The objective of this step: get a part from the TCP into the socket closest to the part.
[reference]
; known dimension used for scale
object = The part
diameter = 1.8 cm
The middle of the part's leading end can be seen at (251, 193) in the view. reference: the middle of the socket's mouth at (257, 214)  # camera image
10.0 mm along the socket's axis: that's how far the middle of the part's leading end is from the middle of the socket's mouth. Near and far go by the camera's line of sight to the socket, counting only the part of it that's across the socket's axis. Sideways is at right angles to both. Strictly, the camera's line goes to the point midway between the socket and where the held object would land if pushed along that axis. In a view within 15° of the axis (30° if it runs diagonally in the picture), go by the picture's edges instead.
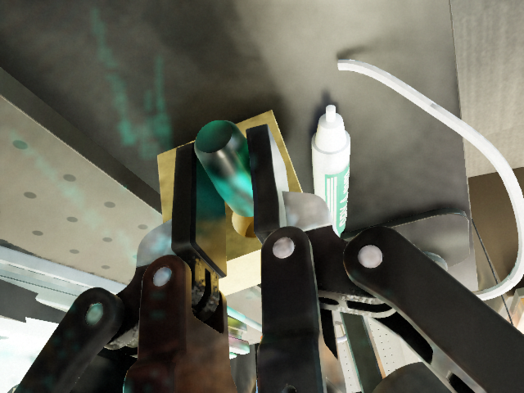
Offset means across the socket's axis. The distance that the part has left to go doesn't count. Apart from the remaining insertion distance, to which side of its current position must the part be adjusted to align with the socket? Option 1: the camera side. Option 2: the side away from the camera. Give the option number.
1
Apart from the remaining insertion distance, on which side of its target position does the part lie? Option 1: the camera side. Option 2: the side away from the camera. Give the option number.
2
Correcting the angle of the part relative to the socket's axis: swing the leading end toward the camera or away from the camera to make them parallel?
Toward
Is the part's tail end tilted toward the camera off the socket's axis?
Yes
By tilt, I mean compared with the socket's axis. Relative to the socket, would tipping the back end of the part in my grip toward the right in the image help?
Yes
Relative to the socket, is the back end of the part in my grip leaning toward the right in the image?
No
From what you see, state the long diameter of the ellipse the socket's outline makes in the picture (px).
53
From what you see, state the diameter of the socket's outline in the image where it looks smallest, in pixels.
42
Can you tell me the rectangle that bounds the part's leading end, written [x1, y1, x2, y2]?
[228, 171, 276, 216]
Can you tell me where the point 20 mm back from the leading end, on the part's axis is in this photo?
(230, 163)
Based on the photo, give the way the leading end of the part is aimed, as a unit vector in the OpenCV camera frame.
[0.31, 0.46, 0.83]
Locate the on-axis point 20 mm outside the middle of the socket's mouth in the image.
(238, 183)
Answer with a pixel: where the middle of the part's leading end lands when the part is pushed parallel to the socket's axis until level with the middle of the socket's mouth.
(260, 208)
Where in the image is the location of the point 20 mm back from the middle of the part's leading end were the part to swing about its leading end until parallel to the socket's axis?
(231, 158)
